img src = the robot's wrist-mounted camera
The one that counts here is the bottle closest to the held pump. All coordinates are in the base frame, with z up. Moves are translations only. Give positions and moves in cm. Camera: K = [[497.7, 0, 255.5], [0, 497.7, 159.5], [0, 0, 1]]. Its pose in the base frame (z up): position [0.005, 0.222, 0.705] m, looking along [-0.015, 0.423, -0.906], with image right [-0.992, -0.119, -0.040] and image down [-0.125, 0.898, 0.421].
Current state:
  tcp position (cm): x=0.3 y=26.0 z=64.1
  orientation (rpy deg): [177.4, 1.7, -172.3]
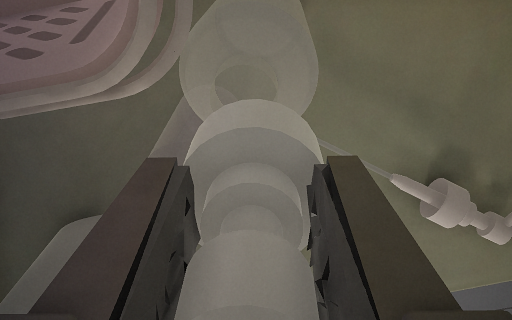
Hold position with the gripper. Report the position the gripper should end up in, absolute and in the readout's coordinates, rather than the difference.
x=0.3 y=26.0 z=64.1
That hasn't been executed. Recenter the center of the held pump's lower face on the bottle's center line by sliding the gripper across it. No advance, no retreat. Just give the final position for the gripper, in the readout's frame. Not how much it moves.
x=0.8 y=26.3 z=64.1
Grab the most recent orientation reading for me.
[177.4, 1.7, -172.3]
